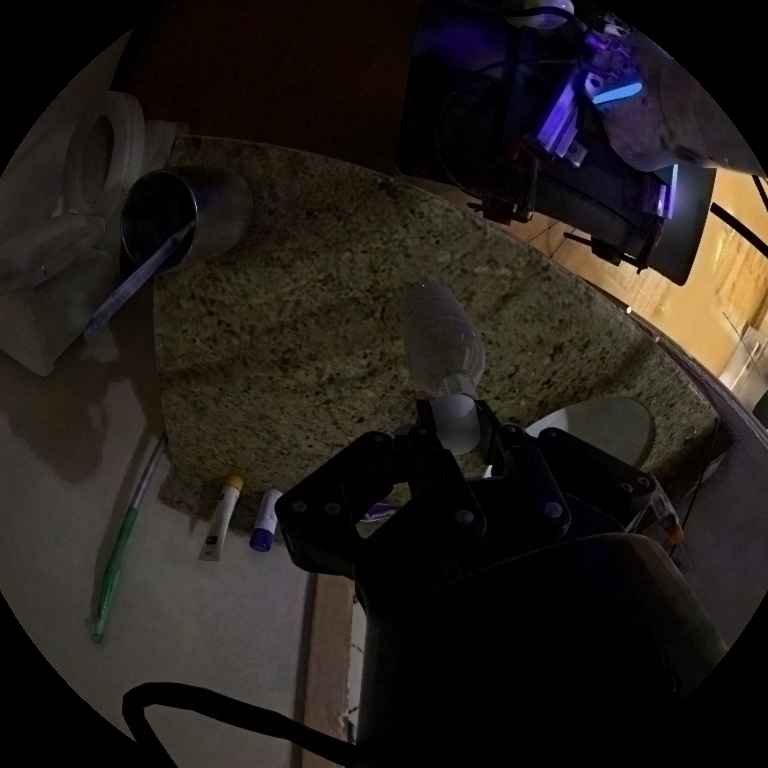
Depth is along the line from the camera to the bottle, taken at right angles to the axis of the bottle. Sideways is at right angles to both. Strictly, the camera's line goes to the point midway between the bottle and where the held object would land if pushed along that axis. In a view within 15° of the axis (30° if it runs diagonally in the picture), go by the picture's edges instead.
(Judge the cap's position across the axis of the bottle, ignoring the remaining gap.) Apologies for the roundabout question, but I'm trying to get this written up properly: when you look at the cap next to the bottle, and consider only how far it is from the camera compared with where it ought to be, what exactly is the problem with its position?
It's too close to the camera

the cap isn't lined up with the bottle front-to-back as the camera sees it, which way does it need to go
back, away from the camera

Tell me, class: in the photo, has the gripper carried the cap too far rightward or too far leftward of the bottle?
It has carried it too far leftward.

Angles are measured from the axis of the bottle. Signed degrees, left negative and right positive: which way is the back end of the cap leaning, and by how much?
-4.4°

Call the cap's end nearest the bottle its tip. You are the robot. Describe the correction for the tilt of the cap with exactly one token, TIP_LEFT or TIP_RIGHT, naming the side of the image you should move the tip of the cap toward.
TIP_LEFT

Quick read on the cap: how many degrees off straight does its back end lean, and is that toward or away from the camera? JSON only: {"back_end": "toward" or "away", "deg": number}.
{"back_end": "away", "deg": 8.5}
